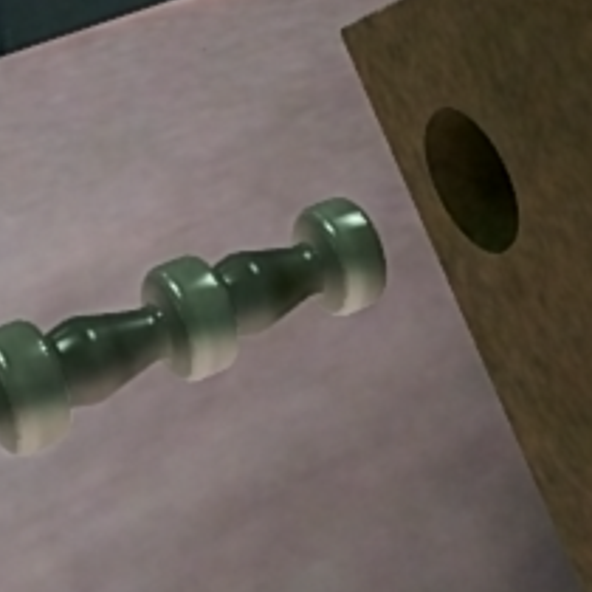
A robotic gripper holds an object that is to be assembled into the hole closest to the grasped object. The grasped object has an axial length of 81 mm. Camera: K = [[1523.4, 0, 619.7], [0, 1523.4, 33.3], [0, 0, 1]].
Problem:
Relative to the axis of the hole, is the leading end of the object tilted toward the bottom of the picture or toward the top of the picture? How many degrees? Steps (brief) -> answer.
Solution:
Leading end at x=360, y=247
30 mm back along its center line: x=77, y=361
If it were straight, that would be at x=82, y=386
The difference has a component of 24.8 px toward the top of the picture
At about 11.0 px/mm, that's 24.8 / 11.0 = 2.3 mm
Its tail end leans asin(2.3 / 30) = 4° that way, so its leading end points toward the bottom of the picture
Answer: 4 deg down
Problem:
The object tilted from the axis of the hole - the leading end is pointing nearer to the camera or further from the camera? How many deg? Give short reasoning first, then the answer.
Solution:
Leading end at x=360, y=247
30 mm back along its center line: x=77, y=361
If it were straight, that would be at x=82, y=386
The difference has a component of 4.1 px nearer to the camera
At about 2.41 px/mm, that's 4.1 / 2.41 = 1.7 mm
Its tail end leans asin(1.7 / 30) = 3° that way, so its leading end points further from the camera
Answer: 3 deg further
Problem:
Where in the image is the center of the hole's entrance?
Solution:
x=470, y=181
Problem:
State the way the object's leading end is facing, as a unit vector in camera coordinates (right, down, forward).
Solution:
[0.75, -0.26, 0.60]
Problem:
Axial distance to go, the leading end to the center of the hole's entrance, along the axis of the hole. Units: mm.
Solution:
15.7 mm
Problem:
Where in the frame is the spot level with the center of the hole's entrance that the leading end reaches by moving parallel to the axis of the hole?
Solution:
x=483, y=185
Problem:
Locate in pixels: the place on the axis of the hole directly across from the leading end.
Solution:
x=348, y=241
